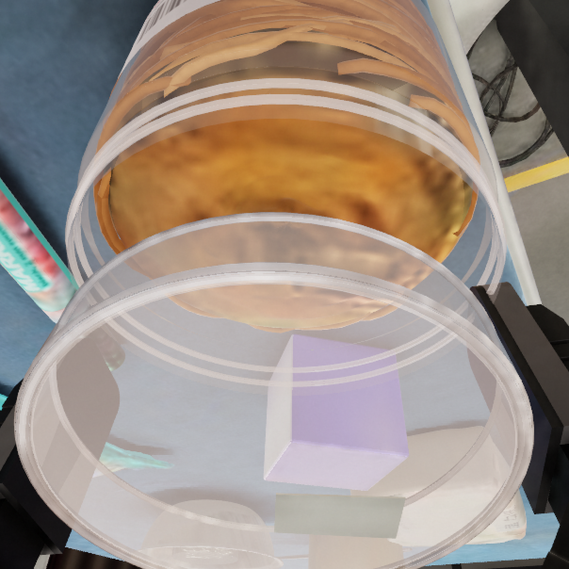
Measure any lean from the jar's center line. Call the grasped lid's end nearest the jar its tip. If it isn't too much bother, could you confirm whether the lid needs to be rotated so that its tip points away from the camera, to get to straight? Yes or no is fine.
No

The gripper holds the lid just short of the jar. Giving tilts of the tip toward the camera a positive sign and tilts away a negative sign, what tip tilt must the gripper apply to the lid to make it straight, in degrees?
+16.5°

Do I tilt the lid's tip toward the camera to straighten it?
Yes.

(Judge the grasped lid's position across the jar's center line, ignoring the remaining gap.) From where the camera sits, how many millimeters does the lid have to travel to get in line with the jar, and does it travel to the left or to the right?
0.8 mm, to the right

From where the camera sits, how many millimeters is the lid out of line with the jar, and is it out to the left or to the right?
0.8 mm, to the left

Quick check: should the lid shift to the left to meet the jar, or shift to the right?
It should shift to the right.

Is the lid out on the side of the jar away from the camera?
Yes

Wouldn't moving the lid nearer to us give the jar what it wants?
Yes

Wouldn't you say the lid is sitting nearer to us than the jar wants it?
No
